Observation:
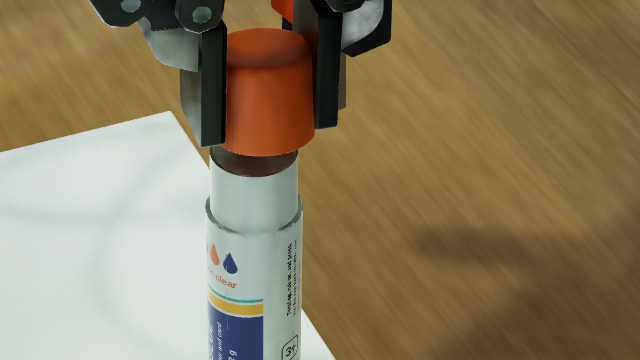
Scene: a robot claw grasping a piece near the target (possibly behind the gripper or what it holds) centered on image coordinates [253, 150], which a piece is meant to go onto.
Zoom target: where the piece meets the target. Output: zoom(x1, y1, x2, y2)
zoom(130, 0, 360, 230)
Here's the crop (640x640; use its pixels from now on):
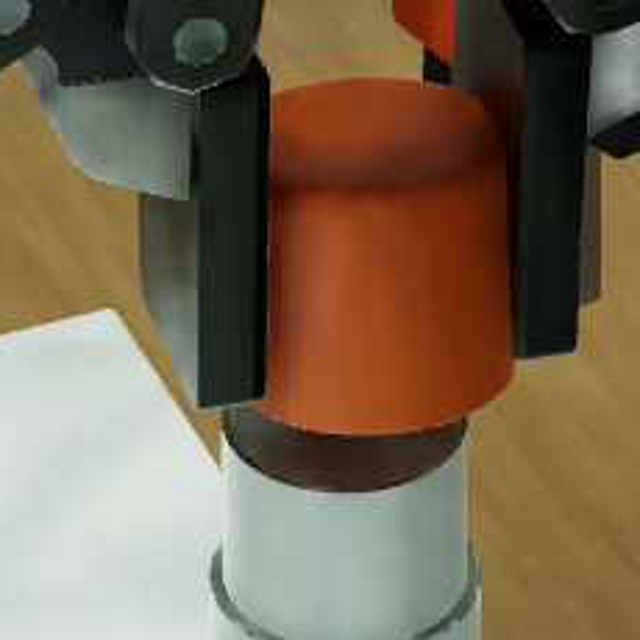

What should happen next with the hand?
Swing the piece's upper end 2° right and 9° toward the camera, pivoting on its leading end. Move the piece 3 mm left and 1 mm away from the camera. Then slide it straight on.
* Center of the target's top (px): x=344, y=418
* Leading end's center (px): x=372, y=369
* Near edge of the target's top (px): x=344, y=494
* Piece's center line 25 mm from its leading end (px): x=363, y=134
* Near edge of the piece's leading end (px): x=372, y=436
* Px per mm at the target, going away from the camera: 6.2
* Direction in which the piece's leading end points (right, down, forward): [0.02, 0.88, 0.48]
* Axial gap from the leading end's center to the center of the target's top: 7 mm
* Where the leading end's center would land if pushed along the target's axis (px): x=372, y=425
